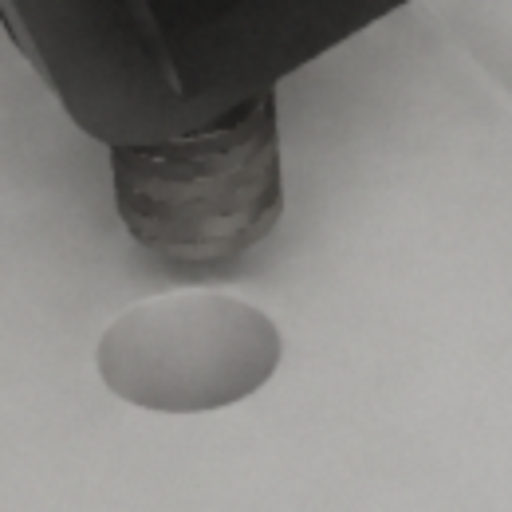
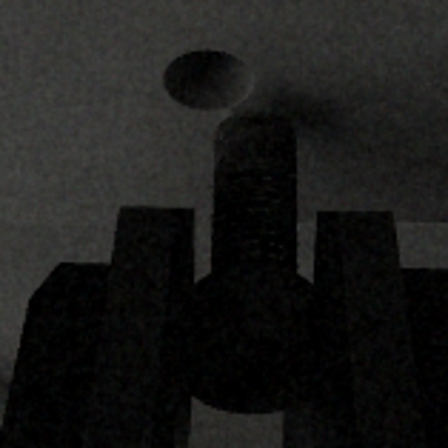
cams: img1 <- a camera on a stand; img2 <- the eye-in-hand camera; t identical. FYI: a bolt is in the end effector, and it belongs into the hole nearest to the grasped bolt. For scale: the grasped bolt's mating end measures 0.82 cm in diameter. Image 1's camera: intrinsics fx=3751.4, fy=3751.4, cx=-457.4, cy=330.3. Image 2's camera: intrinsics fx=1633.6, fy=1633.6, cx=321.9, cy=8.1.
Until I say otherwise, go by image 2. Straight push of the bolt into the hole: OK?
No. Shift the bolt 4.9 mm left and 3.3 mm toward the camera. Then guide it straight in.
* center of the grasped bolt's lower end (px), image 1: (199, 206)
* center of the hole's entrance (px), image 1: (187, 348)
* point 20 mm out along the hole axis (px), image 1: (154, 26)
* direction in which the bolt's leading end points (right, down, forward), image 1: [0.18, 0.75, 0.64]
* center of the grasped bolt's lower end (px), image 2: (255, 136)
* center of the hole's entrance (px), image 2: (208, 81)
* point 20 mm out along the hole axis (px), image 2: (203, 240)
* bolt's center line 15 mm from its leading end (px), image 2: (254, 257)
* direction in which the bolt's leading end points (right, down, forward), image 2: [-0.02, -0.71, 0.71]
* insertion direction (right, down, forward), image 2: [-0.02, -0.71, 0.71]
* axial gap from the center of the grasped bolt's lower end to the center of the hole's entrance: 4.4 mm
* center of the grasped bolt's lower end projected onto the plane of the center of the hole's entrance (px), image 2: (255, 104)
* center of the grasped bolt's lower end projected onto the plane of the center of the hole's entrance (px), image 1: (206, 272)
